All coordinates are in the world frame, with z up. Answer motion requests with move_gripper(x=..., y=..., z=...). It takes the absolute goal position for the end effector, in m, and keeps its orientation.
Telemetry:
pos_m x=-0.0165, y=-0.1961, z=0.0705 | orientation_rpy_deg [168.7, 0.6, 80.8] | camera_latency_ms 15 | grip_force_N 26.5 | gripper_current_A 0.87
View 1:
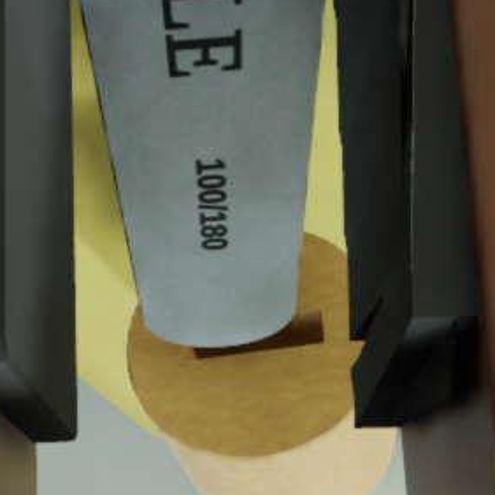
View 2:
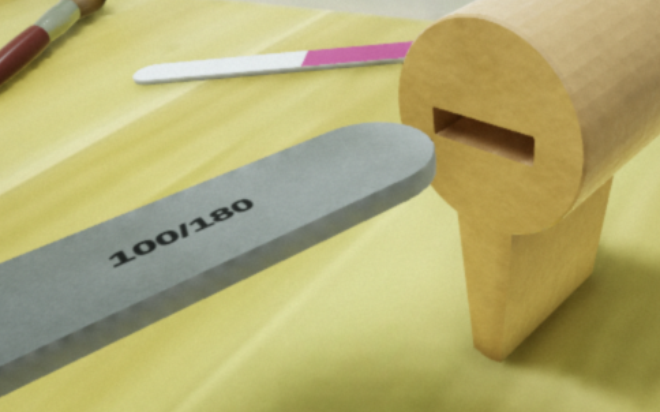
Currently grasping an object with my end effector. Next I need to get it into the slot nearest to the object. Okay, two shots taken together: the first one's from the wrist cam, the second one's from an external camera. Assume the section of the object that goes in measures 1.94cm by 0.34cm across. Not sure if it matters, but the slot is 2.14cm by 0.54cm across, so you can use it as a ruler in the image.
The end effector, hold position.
move_gripper(x=-0.0165, y=-0.1961, z=0.0705)
